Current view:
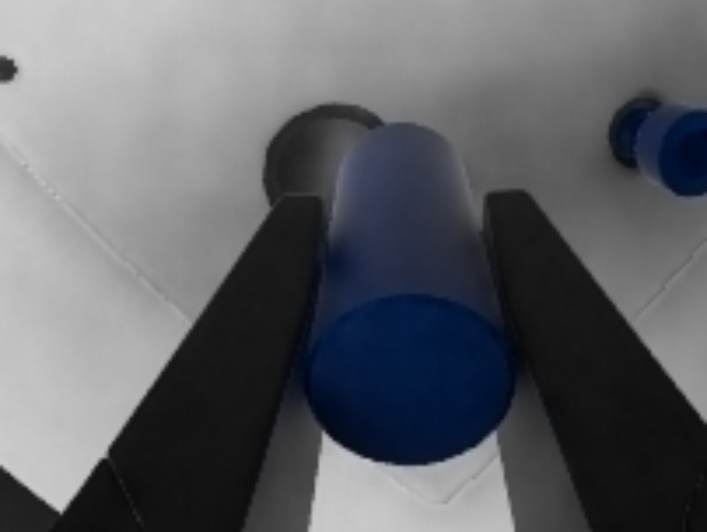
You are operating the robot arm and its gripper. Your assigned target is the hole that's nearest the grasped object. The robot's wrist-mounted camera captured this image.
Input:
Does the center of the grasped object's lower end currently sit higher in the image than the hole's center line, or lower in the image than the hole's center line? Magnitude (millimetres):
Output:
higher, 3.2 mm
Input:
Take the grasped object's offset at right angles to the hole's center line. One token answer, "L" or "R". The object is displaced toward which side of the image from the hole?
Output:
R
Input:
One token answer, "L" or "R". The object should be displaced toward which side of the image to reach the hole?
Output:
L
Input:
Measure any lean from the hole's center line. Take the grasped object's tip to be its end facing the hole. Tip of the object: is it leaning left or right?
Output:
Right.
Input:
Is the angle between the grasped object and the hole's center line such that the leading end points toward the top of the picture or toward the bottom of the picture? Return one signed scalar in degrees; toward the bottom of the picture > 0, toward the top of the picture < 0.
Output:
-5.6
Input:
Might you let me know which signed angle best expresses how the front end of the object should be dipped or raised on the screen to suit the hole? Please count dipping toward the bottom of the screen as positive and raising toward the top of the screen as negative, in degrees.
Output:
+5.6°
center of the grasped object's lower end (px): x=402, y=181
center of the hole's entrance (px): x=334, y=175
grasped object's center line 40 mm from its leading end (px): x=408, y=333
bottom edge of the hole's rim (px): x=335, y=230
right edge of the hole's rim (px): x=392, y=173
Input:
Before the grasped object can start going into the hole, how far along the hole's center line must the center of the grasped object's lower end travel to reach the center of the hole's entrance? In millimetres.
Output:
Hard to tell from nearly end-on: roughly 7 to 21 mm. A look from the side would help.
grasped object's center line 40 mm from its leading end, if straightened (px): x=489, y=288
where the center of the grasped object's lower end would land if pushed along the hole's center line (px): x=378, y=152
